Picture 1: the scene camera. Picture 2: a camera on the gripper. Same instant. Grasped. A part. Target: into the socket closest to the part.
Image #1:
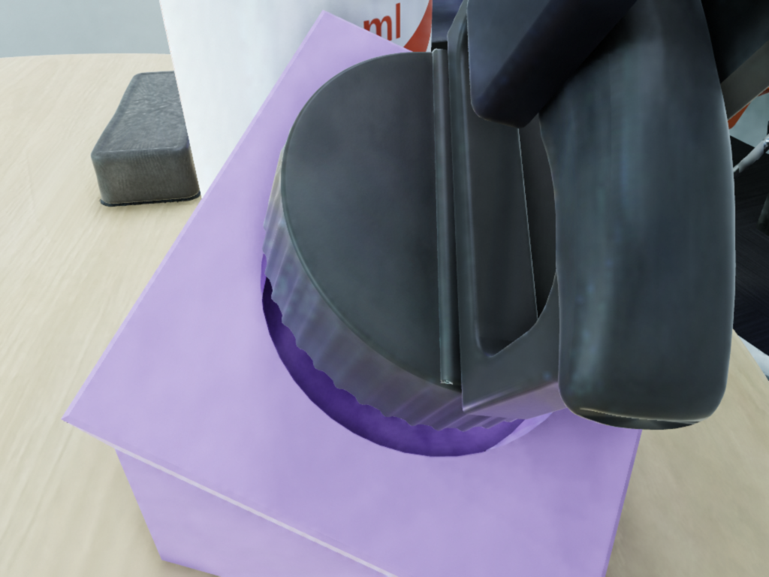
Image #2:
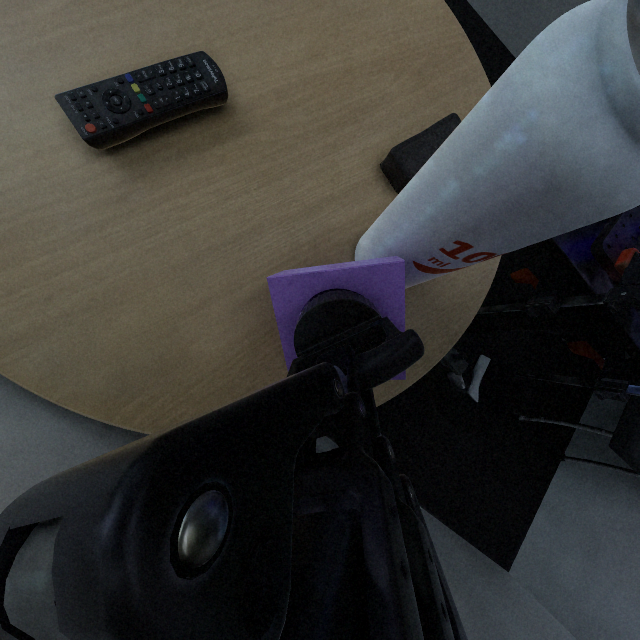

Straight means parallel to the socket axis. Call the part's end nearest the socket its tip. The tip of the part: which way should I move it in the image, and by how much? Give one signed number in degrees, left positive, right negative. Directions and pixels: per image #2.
-9°
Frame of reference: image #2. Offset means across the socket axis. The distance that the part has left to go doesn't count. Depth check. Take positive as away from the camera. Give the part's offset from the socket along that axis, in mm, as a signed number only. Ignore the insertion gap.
-2.3
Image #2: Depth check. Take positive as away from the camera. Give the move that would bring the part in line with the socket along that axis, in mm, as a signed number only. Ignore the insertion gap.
+2.3
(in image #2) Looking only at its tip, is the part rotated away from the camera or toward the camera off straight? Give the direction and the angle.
Toward the camera, 2°
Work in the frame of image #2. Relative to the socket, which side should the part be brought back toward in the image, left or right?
Left
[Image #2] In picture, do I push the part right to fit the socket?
No
